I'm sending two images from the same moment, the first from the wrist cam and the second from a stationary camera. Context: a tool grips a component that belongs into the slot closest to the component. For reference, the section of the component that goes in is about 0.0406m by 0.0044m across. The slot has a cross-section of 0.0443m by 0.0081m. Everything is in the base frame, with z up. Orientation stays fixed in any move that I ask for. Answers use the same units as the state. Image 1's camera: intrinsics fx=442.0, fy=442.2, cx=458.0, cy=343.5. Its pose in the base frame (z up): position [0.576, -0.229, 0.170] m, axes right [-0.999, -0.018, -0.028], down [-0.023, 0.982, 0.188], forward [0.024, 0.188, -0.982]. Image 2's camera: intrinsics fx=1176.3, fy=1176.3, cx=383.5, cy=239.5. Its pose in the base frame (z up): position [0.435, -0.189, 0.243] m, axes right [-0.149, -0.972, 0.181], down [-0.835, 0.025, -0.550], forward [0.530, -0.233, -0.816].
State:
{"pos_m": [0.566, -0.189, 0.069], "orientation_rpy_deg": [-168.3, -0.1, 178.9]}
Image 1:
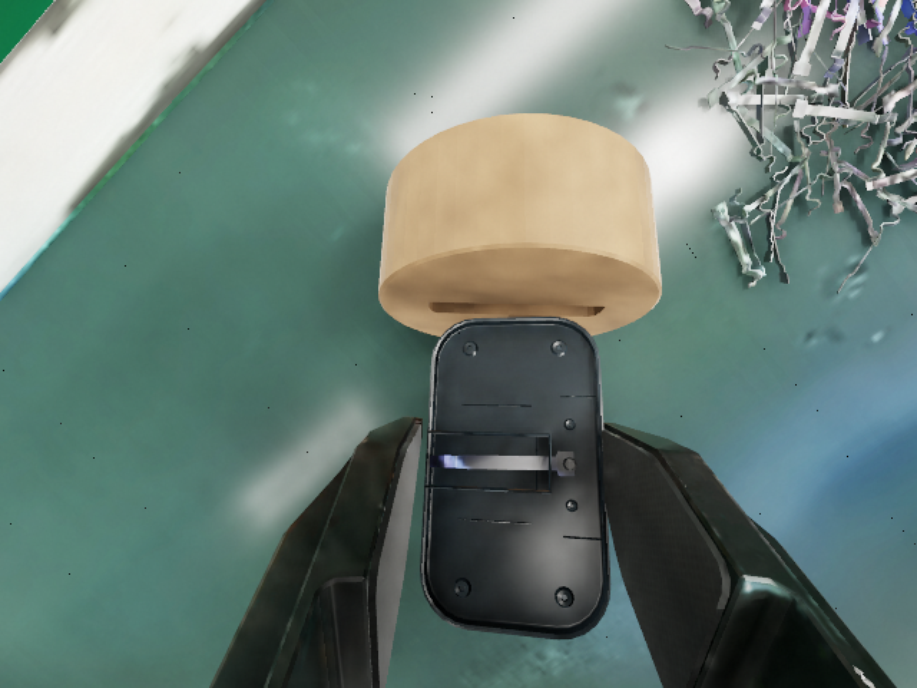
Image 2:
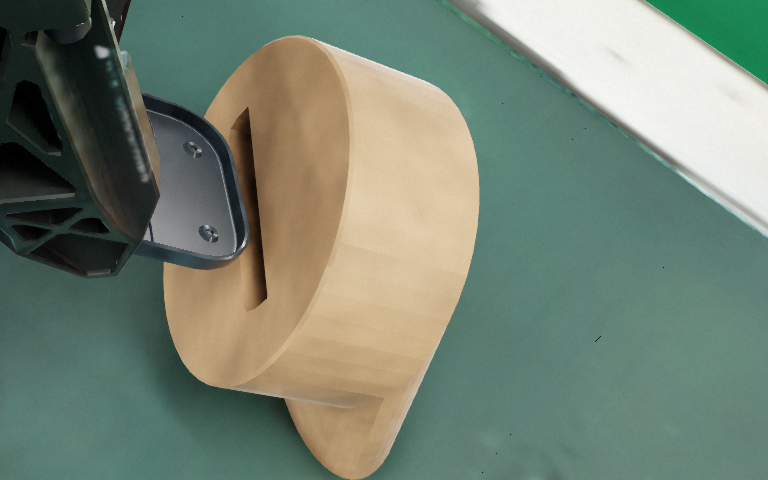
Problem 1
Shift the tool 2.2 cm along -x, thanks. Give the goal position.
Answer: [0.544, -0.189, 0.069]
